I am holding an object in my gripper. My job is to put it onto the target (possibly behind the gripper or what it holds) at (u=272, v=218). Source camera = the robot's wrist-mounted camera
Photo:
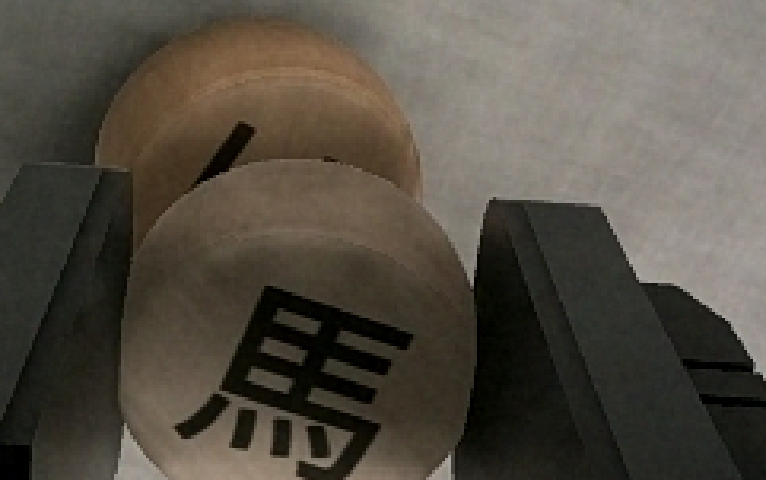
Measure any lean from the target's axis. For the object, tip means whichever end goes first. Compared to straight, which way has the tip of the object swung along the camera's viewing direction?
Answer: Away from the camera

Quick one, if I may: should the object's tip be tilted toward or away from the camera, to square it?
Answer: Toward

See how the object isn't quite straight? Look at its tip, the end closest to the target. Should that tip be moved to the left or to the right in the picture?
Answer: Left

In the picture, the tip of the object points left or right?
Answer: right

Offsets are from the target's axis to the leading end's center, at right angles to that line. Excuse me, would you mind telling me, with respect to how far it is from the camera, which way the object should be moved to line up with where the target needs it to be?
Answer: Nearer the camera

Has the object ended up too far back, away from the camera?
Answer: Yes
